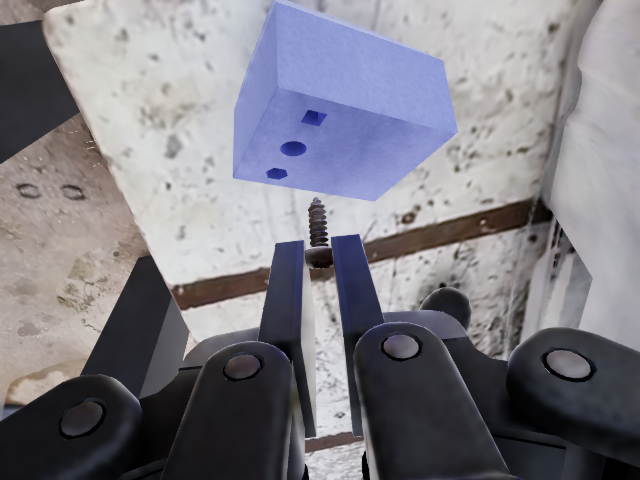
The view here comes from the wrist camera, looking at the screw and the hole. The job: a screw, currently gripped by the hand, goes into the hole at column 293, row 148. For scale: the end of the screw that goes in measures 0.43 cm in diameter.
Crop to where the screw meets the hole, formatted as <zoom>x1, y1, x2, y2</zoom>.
<zoom>210, 90, 410, 290</zoom>
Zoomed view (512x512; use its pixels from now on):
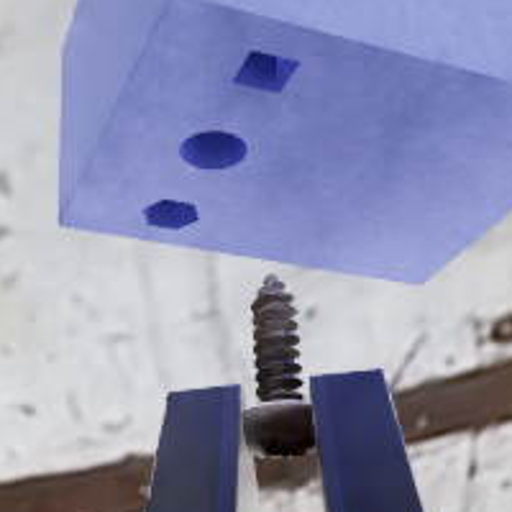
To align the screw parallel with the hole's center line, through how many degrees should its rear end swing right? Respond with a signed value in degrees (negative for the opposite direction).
0
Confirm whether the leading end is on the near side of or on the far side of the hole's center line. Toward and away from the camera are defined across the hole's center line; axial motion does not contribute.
far side
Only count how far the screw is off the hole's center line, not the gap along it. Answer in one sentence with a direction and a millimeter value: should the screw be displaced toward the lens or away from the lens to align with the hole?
It should be displaced 1.6 mm toward the lens.
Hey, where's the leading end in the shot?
x=270, y=276
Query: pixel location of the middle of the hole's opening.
x=213, y=150
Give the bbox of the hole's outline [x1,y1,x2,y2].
[179, 131, 247, 169]
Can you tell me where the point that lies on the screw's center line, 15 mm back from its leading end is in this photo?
x=280, y=429
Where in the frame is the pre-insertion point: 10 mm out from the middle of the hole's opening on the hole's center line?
x=216, y=243
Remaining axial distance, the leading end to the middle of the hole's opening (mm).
12.9 mm
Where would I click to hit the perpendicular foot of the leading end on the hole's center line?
x=218, y=271
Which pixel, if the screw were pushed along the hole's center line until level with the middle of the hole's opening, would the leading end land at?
x=263, y=158
